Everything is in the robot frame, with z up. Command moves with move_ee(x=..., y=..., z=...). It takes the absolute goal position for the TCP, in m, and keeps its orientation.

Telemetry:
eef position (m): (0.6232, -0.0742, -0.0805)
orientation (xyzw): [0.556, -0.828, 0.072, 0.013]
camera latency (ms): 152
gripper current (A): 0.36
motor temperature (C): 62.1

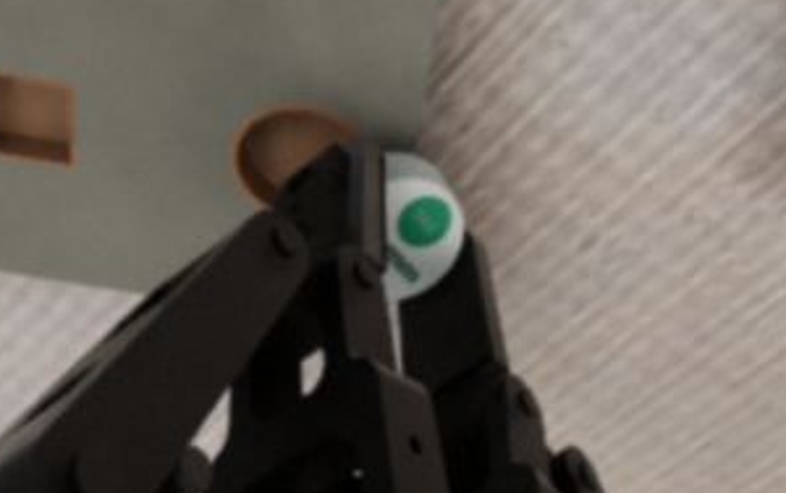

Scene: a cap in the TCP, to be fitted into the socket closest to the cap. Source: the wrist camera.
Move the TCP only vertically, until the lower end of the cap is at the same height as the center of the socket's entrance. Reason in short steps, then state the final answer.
Now at (0.6232, -0.0742, -0.0805)
Move by (0.0000, 0.0000, -0.0069)
x: 0.6232 + 0.0000 = 0.6232
y: -0.0742 + 0.0000 = -0.0742
z: -0.0805 - 0.0069 = -0.0874
So: move_ee(x=0.6232, y=-0.0742, z=-0.0874)

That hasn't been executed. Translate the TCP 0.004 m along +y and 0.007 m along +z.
move_ee(x=0.6232, y=-0.0702, z=-0.0735)
